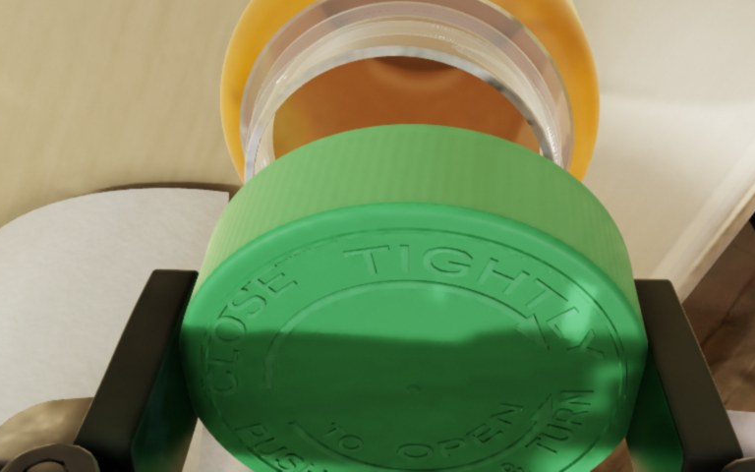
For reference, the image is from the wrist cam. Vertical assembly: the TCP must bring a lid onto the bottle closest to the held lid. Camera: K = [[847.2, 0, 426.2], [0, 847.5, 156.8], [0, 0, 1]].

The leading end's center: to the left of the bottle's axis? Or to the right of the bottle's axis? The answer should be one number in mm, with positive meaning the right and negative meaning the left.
5.1
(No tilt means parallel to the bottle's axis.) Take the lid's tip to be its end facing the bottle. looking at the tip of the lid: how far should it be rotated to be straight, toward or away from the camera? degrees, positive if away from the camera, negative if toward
+8°
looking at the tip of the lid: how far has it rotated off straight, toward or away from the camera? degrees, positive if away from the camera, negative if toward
-8°
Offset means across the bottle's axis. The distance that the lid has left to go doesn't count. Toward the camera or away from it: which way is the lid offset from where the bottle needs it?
Away
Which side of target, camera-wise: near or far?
Far.
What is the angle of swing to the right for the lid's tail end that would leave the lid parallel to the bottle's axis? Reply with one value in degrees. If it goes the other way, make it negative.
-1
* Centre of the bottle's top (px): (400, 194)
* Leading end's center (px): (417, 300)
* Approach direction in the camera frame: [0.04, -0.47, 0.88]
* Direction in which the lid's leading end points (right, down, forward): [0.03, -0.58, 0.81]
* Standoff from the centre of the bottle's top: 30.0 mm
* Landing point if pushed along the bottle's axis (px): (425, 207)
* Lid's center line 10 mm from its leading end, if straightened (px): (414, 340)
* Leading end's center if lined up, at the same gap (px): (388, 286)
